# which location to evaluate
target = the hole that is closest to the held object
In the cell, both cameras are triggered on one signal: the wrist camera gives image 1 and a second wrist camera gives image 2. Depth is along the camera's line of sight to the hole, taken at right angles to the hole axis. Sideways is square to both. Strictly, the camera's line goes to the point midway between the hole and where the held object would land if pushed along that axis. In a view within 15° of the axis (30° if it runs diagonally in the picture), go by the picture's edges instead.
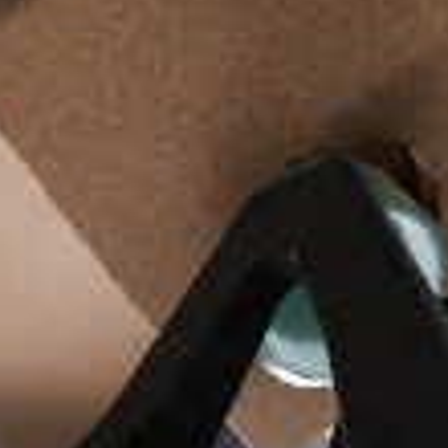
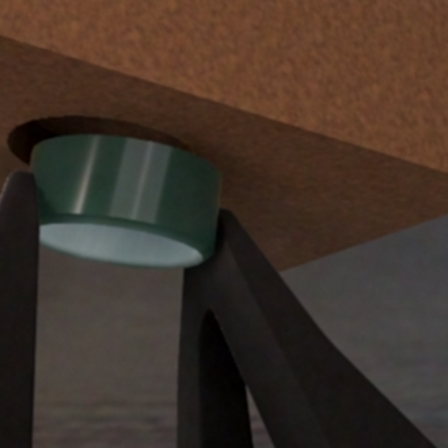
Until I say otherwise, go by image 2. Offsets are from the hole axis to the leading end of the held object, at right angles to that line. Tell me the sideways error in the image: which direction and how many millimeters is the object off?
Right, 4 mm

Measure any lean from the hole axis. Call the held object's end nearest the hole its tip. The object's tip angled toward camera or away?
toward

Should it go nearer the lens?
No

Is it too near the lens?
Yes

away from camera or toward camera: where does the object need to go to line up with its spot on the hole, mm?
away from camera, 4 mm
